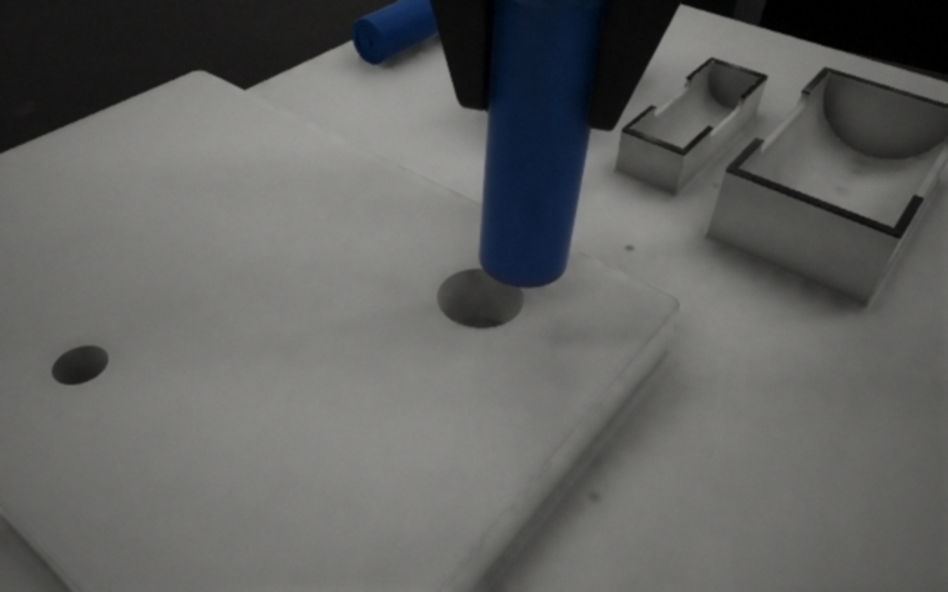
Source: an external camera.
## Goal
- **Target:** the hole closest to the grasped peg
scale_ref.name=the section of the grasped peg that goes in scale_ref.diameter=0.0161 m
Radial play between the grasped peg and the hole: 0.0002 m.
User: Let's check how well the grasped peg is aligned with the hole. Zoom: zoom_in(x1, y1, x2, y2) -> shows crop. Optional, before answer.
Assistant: zoom_in(330, 20, 830, 520)
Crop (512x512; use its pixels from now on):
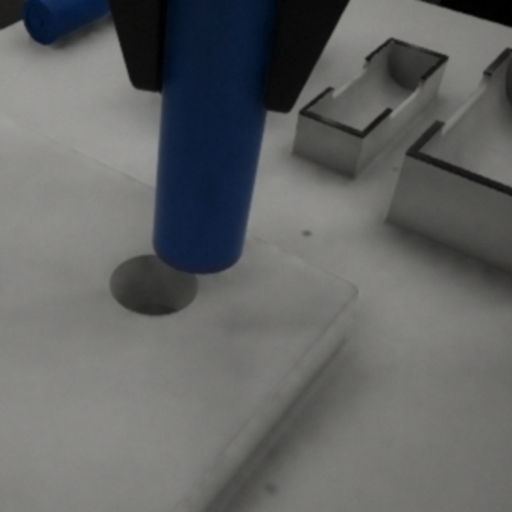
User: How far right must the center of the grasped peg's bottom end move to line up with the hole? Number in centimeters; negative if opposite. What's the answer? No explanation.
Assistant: -0.74
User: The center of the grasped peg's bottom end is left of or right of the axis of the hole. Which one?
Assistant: Right
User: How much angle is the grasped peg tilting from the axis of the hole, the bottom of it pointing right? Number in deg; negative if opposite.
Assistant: -1
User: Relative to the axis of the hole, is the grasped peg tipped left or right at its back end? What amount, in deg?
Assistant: Right, 1°
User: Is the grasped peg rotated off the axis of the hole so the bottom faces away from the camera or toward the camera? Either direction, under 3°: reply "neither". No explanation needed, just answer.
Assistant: neither
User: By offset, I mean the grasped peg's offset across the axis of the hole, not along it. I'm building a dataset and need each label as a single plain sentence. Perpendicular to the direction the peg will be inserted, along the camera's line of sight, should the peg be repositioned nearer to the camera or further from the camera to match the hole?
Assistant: It should be repositioned further from the camera.
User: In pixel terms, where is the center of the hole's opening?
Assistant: x=154, y=283
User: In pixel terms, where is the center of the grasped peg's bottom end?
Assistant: x=197, y=245
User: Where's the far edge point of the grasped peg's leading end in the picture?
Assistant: x=198, y=216
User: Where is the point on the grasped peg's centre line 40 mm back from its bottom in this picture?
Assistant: x=220, y=30
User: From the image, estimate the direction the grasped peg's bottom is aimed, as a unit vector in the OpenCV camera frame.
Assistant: [-0.03, 0.72, 0.70]
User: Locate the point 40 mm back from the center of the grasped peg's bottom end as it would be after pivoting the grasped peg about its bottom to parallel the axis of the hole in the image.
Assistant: x=217, y=27
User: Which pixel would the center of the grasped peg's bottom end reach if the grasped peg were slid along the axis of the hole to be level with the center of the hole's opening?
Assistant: x=192, y=297
